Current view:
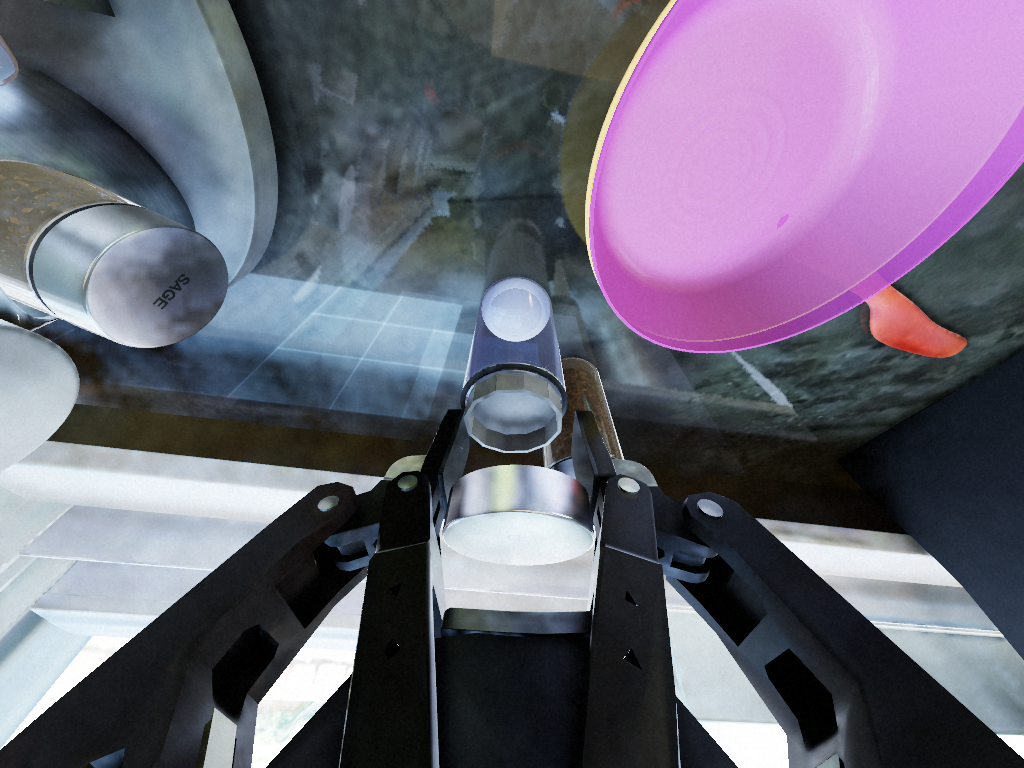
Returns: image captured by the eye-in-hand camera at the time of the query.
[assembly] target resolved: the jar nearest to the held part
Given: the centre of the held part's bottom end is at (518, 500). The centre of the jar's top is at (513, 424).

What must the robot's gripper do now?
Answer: Shift the held part 2.2 mm left and 2.9 mm to the near side. Then slide it straight on.
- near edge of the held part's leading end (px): (519, 464)
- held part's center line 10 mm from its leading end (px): (518, 534)
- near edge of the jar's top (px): (513, 388)
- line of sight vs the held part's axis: 65°
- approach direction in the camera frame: [0.02, -0.67, 0.74]
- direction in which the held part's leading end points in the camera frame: [0.03, -0.69, 0.72]
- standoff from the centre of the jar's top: 28.5 mm
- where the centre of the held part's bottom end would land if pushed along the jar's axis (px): (518, 429)
